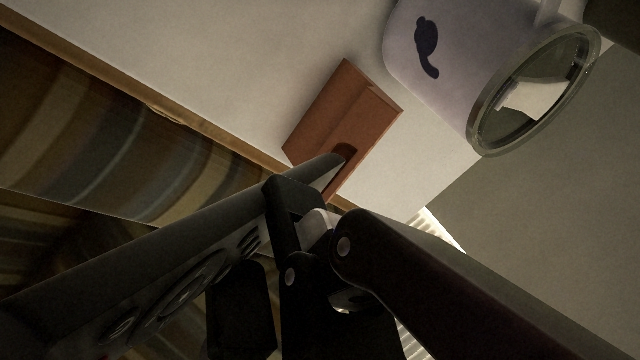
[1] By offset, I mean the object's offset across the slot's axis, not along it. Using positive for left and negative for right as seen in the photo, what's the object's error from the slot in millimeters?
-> -5.8 mm

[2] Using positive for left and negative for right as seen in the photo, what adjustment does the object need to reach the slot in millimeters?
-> +5.8 mm

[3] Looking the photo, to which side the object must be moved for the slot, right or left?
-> Left

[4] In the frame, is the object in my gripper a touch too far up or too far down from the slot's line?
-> up
